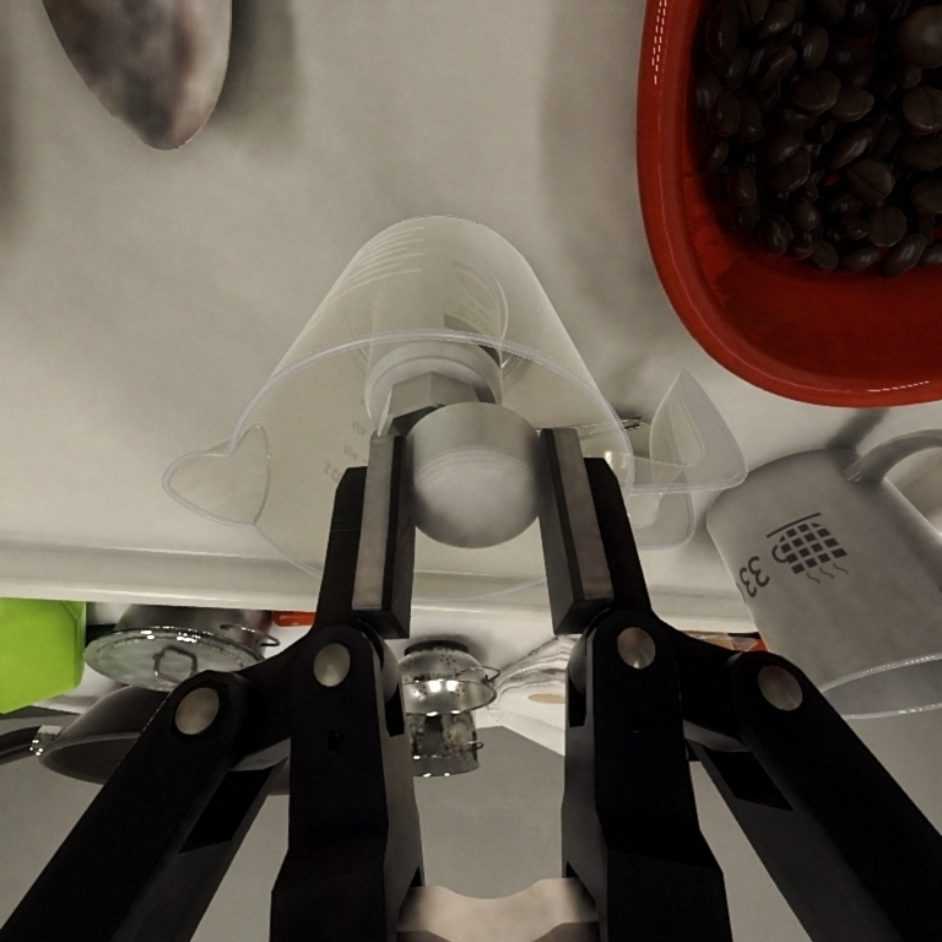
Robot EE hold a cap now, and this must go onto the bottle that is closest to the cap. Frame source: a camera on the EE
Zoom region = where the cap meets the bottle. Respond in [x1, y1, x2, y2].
[290, 250, 600, 560]
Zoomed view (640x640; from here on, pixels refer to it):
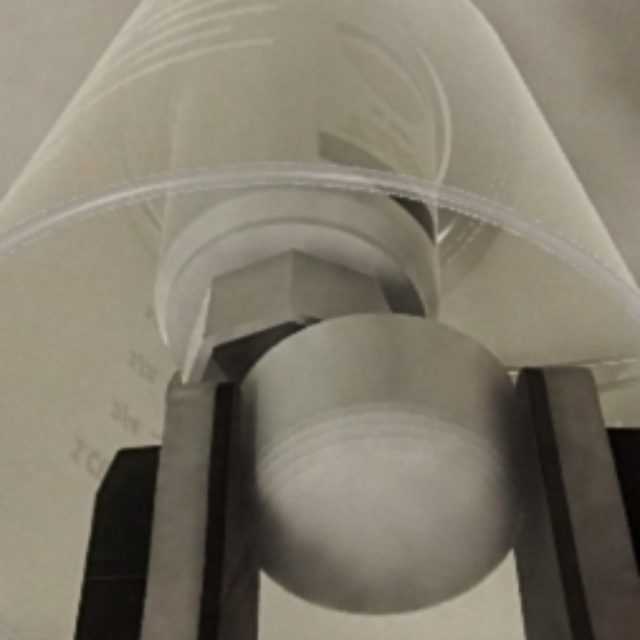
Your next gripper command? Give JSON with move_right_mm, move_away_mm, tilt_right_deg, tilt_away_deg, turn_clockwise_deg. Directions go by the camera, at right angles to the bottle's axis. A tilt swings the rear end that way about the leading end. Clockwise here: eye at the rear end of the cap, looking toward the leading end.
{"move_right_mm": -9.3, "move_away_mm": 0.1, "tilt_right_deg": 0, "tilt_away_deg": 3, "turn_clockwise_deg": 0}
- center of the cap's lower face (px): (376, 434)
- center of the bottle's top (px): (294, 403)
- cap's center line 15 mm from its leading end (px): (382, 535)
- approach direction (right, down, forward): [-0.03, -0.72, 0.69]
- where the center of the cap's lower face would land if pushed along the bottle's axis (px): (375, 403)
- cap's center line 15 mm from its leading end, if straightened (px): (381, 541)
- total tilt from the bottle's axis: 3°
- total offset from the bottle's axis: 0.009 m
